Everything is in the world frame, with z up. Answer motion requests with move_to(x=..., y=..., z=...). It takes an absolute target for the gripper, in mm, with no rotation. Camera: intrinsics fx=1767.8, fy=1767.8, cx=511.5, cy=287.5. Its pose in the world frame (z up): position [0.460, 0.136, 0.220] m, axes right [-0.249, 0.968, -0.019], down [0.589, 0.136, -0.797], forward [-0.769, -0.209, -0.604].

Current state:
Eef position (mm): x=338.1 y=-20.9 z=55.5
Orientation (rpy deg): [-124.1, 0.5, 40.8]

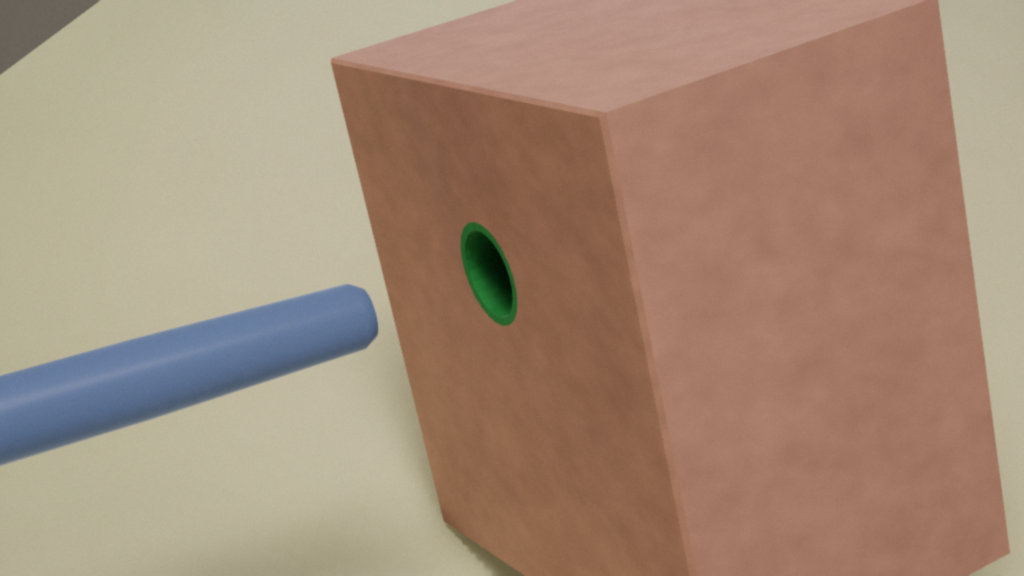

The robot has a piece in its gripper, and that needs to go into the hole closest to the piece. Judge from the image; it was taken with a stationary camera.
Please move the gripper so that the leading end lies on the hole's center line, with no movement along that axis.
move_to(x=343.6, y=-15.2, z=61.0)
